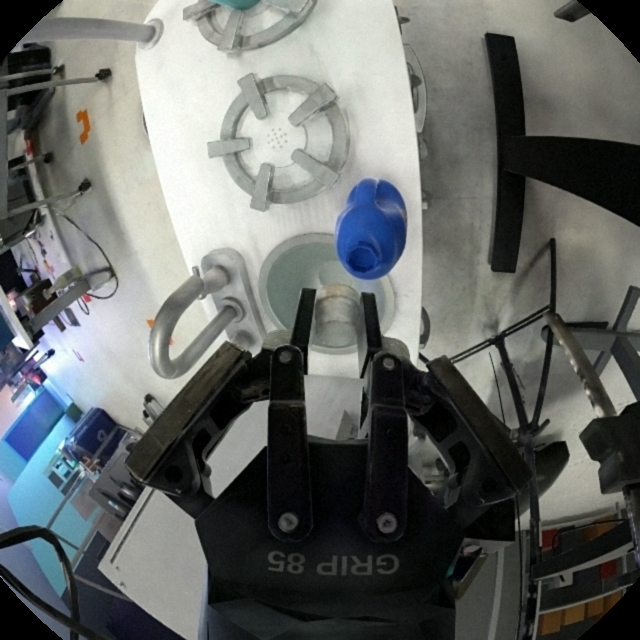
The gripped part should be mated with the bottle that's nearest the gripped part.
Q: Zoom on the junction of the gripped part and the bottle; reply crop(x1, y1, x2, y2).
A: crop(260, 200, 390, 330)
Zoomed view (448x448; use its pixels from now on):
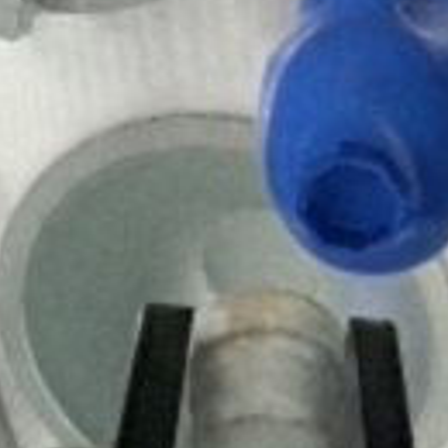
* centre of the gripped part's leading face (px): (265, 348)
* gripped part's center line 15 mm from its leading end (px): (262, 418)
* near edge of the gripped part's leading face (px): (292, 287)
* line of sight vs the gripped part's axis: 41°
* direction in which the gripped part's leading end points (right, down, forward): [0.07, -0.70, 0.71]
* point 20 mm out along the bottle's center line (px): (330, 258)
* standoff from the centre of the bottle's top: 33 mm
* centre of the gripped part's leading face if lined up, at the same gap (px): (315, 297)
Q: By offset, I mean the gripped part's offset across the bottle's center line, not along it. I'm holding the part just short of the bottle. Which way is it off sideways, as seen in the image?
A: Left.
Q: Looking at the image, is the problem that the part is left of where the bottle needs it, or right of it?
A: It's left of it.
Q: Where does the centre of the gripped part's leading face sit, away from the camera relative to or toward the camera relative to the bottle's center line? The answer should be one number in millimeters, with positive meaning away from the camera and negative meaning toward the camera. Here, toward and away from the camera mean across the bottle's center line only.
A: 12
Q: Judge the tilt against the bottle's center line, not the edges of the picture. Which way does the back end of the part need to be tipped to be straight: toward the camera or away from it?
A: The back end needs to be tipped toward the camera.
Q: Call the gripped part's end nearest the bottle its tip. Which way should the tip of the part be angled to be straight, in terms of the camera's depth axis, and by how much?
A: Away from the camera, 5°
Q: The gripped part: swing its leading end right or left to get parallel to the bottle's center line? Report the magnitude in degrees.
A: 14° right
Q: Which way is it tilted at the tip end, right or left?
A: left
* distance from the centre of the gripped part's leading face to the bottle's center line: 12 mm
